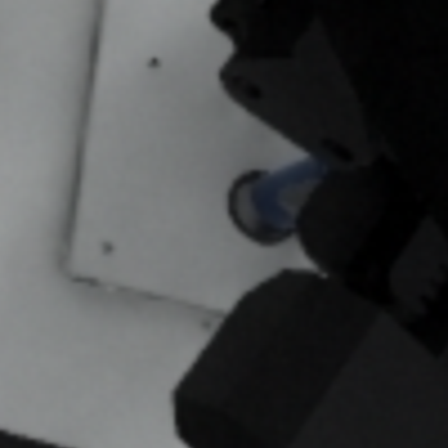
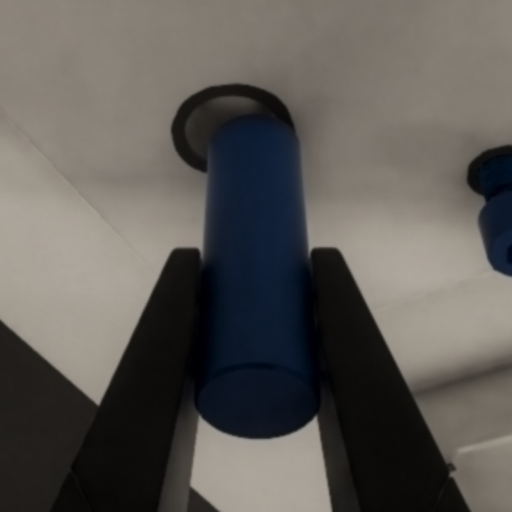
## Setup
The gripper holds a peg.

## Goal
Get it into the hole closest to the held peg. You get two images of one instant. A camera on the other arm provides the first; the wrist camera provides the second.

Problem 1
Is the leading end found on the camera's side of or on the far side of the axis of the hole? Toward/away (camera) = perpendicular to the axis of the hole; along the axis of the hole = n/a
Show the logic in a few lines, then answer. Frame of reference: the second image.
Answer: The second image: leading end at (254, 148), hole at (232, 134)
The first image: leading end at (277, 201), hole at (263, 207)
Let g be the gap along the axis, d the offset away from the second image's camera, and s the offset to the right in the second image
s ≈ 3.9 mm
In the second image it looks 2.3 mm out along the axis: 0.65 g + 0.76 d - 0.02 s = 2.3
In the first image it looks -0.4 mm across the axis (down is positive): 0.89 d - 0.45 s = -0.4
Solving: g = 1.9 mm, d = 1.5 mm
Final answer: Far side
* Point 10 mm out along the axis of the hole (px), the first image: (276, 203)
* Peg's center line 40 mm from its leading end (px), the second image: (256, 338)
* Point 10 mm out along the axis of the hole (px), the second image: (231, 172)
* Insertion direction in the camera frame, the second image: [0.05, -0.58, 0.81]
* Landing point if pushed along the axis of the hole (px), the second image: (254, 140)
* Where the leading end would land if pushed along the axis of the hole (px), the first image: (275, 202)
